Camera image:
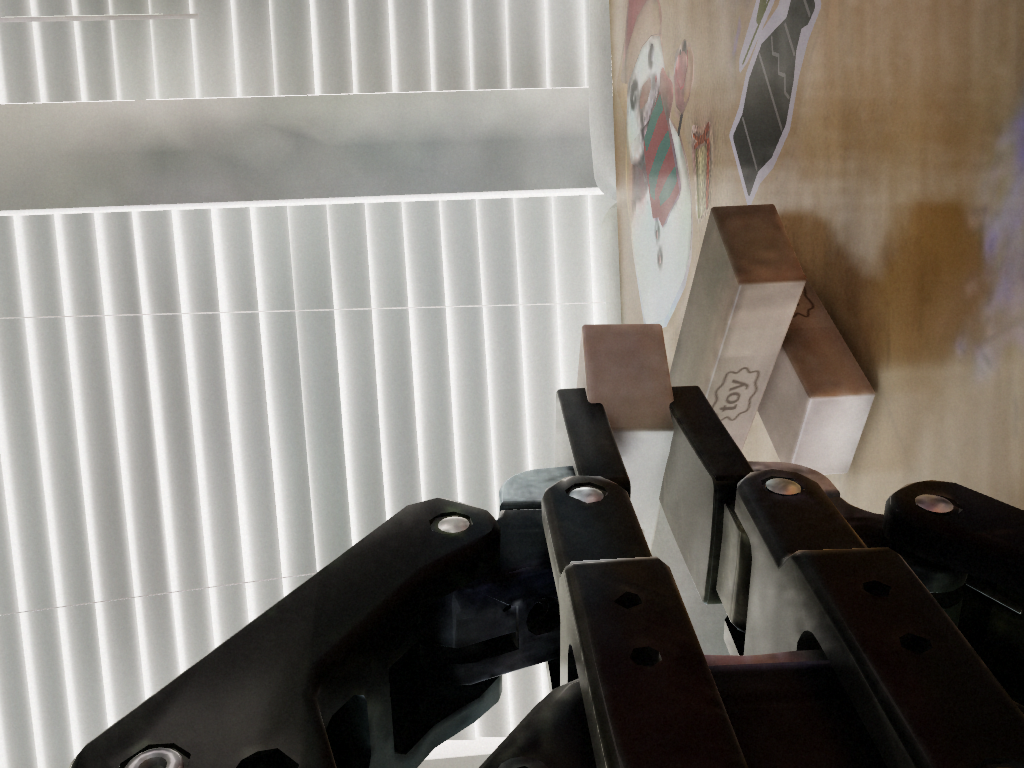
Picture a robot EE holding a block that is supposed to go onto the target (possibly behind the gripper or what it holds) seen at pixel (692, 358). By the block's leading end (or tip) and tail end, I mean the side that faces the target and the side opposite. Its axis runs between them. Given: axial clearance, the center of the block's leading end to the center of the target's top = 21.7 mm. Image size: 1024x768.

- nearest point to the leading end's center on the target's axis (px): [604, 362]
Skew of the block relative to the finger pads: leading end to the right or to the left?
right
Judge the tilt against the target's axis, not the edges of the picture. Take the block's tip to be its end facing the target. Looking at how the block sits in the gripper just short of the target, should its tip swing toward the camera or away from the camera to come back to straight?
Its tip should swing 4.6° away from the camera.
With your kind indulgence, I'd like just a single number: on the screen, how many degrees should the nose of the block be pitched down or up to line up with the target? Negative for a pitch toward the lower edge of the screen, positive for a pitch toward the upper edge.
+2.9°
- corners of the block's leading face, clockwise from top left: [662, 322], [679, 429], [634, 631], [624, 536]
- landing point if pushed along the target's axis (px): [750, 486]
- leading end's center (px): [646, 493]
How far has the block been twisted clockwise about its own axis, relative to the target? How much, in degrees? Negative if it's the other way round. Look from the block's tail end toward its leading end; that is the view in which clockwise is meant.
-0.8
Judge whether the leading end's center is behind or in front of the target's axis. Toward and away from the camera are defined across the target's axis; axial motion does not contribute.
in front
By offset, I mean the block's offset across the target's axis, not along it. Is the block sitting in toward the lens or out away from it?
in
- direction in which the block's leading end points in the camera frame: [1.00, -0.01, 0.01]
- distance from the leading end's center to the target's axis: 45.8 mm
